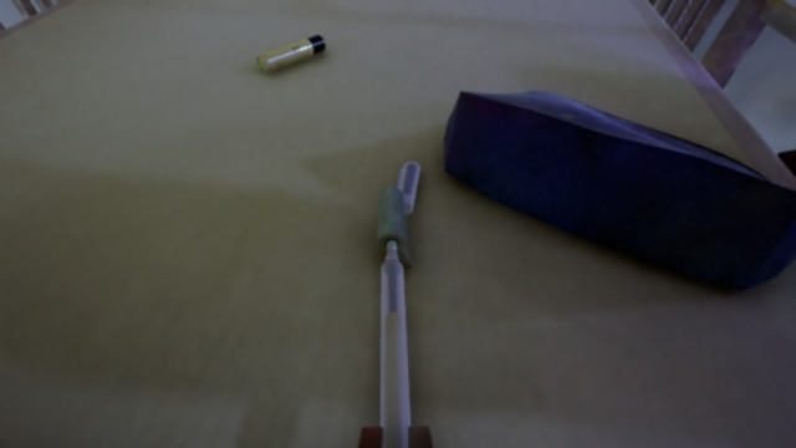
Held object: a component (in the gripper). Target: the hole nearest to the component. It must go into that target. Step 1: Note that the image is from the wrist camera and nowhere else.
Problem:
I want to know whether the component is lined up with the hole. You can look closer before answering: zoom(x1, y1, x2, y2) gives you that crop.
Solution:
zoom(360, 210, 490, 340)
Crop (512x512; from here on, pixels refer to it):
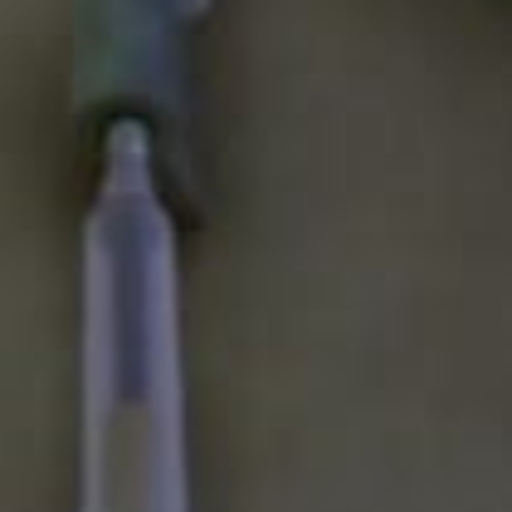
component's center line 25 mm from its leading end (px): (130, 285)
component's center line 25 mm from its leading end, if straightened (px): (129, 293)
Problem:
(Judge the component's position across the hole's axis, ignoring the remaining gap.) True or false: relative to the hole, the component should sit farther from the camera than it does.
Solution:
True
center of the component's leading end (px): (126, 134)
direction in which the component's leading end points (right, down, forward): [-0.03, -0.66, 0.75]
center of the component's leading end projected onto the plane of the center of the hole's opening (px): (126, 122)
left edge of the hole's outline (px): (97, 132)
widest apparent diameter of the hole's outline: 58 px
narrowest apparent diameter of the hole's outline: 40 px
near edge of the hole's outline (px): (126, 111)
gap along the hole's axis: 2.1 mm
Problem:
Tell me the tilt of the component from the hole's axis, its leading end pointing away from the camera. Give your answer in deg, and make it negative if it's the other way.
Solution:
+3
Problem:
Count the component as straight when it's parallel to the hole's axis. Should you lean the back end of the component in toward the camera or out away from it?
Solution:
away
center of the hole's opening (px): (126, 131)
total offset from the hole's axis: 1.8 mm
